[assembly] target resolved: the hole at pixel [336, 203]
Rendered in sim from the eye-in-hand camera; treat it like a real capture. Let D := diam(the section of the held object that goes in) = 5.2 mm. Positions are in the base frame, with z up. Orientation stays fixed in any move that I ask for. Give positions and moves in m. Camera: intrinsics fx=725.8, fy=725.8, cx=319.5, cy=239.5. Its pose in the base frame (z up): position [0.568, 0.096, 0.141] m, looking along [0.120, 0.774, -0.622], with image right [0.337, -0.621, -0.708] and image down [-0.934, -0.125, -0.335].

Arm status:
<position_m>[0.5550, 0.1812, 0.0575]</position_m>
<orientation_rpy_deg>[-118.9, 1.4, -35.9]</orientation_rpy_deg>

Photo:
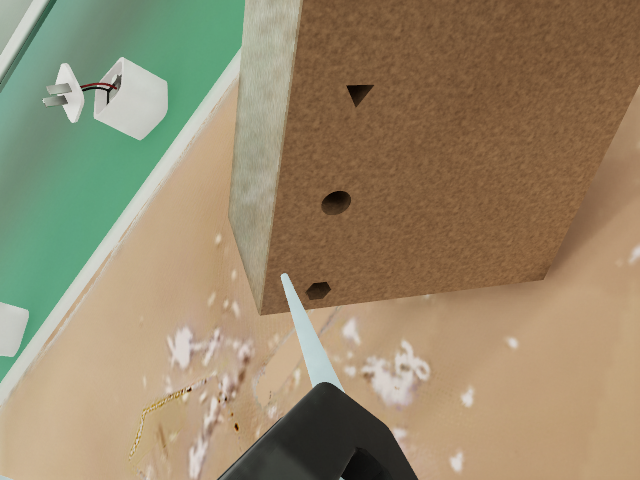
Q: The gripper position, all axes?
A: [0.5550, 0.1812, 0.0575]
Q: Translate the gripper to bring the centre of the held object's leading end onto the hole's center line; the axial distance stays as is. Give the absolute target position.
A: [0.5651, 0.1735, 0.0483]
